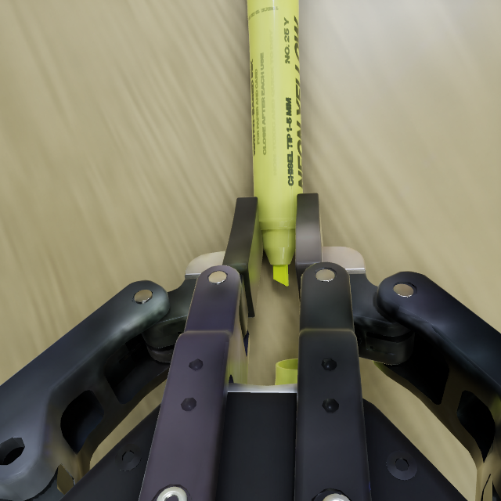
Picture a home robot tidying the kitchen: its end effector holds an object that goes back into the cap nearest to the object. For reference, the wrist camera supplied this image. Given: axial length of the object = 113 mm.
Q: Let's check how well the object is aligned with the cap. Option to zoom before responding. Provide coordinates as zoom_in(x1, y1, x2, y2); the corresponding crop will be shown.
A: zoom_in(220, 180, 430, 390)
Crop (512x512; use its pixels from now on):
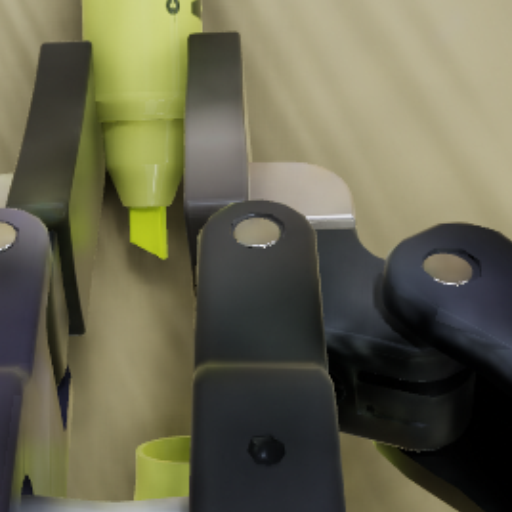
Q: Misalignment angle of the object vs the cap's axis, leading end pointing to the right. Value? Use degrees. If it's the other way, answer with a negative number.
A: -1
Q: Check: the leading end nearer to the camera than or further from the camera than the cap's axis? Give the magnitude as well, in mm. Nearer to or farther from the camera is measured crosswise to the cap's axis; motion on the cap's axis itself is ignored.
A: further, 2 mm
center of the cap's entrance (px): [188, 449]
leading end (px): [155, 258]
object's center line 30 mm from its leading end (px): [149, 46]
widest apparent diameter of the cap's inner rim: 93 px
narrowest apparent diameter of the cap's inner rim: 25 px
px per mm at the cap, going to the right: 7.2
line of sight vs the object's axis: 84°
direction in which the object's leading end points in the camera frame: [0.03, 1.00, 0.02]
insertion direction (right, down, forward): [0.05, 1.00, 0.01]
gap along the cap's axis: 27 mm
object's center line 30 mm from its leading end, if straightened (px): [145, 47]
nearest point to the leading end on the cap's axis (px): [179, 258]
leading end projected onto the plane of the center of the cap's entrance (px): [164, 445]
